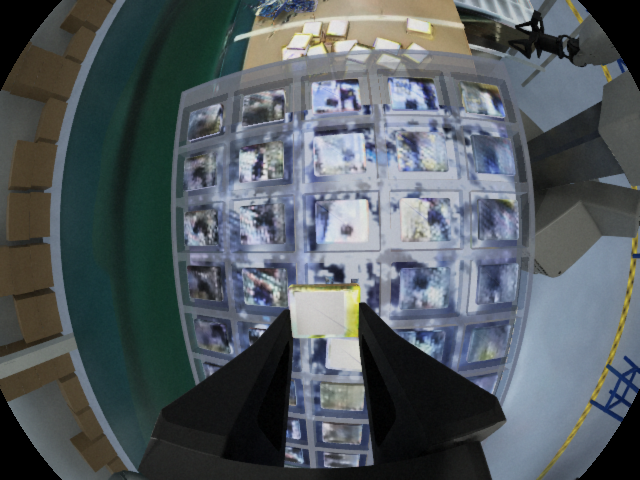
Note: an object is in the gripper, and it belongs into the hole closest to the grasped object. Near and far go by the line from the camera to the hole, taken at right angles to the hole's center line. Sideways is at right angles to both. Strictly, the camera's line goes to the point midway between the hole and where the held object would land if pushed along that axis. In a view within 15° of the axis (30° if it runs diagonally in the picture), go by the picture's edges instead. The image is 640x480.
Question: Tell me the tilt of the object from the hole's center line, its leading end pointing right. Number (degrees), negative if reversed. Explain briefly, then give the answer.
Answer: Leading end at (324, 309)
10 mm back along its center line: (324, 319)
If it were straight, that would be at (320, 317)
The difference has a component of 4.5 px right
At about 2.31 px/mm, that's 4.5 / 2.31 = 1.9 mm
Its rear end leans asin(1.9 / 10) = 11° that way, so its leading end points left
Final answer: -11
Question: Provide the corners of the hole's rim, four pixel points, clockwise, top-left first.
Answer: (304, 262), (381, 262), (380, 320), (306, 318)
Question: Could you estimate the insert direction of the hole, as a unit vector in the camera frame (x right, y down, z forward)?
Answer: [0.19, -0.05, 0.98]
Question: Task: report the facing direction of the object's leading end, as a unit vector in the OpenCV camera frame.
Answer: [0.02, -0.14, 0.99]
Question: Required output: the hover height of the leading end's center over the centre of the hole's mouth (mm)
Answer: 35.0 mm
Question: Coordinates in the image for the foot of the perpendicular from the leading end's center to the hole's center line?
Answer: (335, 312)
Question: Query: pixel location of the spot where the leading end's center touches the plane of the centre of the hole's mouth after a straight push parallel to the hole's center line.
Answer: (334, 290)
